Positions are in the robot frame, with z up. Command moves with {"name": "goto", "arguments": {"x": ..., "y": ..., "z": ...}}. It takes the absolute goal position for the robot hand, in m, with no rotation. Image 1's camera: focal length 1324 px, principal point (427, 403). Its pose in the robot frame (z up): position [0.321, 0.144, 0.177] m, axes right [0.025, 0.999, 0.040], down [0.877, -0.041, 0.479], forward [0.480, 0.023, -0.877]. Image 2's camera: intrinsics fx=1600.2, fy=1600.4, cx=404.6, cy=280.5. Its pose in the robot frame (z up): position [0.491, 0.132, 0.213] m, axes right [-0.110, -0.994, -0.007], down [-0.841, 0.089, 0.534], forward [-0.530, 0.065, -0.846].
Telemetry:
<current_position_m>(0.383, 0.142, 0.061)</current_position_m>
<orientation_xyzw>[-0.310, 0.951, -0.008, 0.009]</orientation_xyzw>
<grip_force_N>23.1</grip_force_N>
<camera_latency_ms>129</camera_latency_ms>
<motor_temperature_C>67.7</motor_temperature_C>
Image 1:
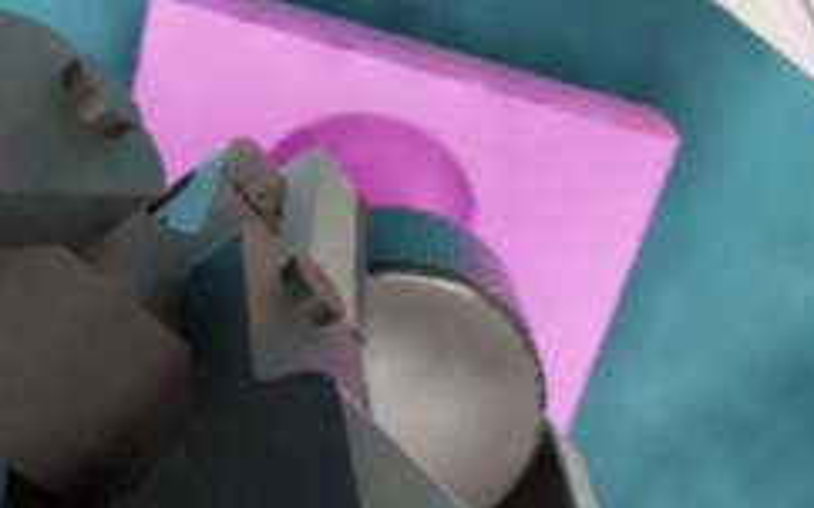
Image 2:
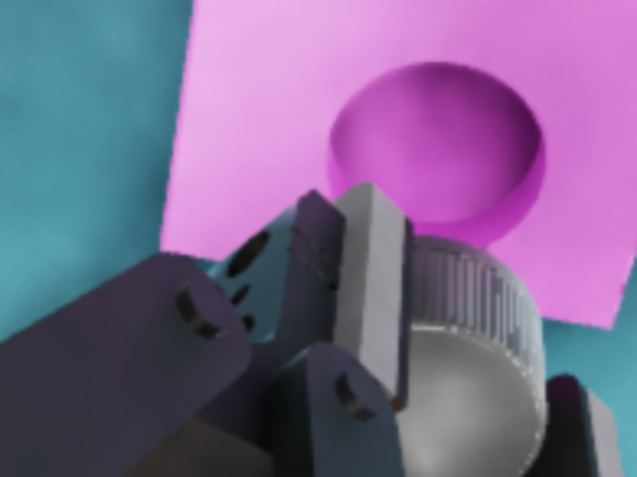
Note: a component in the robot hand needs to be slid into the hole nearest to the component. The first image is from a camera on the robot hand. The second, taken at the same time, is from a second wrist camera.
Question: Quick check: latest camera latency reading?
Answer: 129 ms
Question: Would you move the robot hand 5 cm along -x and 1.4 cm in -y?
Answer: {"name": "goto", "arguments": {"x": 0.333, "y": 0.128, "z": 0.061}}
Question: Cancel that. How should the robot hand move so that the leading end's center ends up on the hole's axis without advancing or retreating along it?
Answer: {"name": "goto", "arguments": {"x": 0.386, "y": 0.139, "z": 0.061}}
